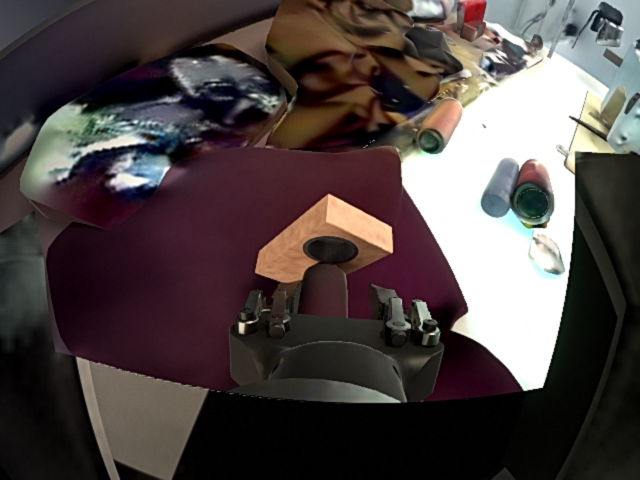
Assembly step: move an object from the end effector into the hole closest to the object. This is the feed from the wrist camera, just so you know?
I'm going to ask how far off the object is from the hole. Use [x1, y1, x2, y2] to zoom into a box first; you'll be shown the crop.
[280, 190, 410, 320]
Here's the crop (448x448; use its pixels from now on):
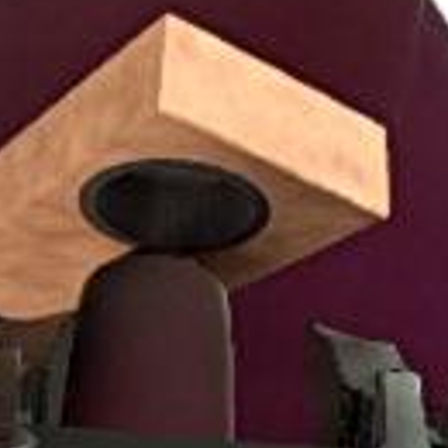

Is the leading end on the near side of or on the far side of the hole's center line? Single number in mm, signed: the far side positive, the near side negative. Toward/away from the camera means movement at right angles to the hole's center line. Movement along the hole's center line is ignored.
15.9

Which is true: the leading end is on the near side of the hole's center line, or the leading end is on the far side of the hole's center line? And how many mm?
15.9 mm to the far side

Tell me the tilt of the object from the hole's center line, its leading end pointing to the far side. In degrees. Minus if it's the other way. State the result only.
13

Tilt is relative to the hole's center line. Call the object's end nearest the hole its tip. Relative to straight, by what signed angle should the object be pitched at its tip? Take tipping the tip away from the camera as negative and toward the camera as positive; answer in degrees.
+13°
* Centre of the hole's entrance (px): x=173, y=209
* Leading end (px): x=157, y=268
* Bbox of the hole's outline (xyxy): [94, 167, 254, 246]
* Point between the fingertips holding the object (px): x=194, y=330
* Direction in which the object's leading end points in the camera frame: [0.08, -0.72, 0.69]
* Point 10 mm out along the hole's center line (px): x=170, y=251
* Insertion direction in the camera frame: [0.08, -0.85, 0.51]
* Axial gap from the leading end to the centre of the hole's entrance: 6.6 mm
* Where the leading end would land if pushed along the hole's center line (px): x=159, y=242
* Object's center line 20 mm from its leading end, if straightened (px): x=150, y=351
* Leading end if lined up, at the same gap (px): x=171, y=237
